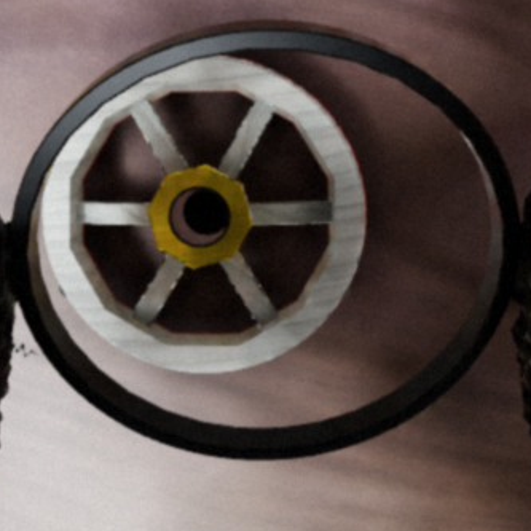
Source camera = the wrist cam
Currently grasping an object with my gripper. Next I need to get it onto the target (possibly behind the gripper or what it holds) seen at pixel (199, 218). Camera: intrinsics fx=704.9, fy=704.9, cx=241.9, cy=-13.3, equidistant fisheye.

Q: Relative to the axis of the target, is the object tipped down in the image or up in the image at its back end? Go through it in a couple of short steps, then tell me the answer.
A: Leading end at (266, 263)
10 mm back along its center line: (268, 302)
If it were straight, that would be at (268, 272)
The difference has a component of 30.8 px down in the image
At about 7.37 px/mm, that's 30.8 / 7.37 = 4.2 mm
Its back end leans asin(4.2 / 10) = 25° that way, so its leading end points up in the image
Answer: down

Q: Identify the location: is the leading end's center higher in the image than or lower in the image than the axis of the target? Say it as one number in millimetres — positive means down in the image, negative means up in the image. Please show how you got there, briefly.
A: Leading end at (266, 263), target at (199, 218)
Gap along the axis ≈ 33.5 mm
Pushed straight on, it lands at (262, 243)
Its miss has a component of 25.3 px down in the image
Scale that way ≈ 5.14 px/mm
Offset = 25.3 / 5.14 = 4.9 mm
Answer: 4.9

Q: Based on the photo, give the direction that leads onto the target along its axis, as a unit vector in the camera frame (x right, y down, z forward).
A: [0.01, 0.27, 0.96]

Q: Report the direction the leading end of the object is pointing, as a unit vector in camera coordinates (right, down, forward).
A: [0.00, -0.15, 0.99]
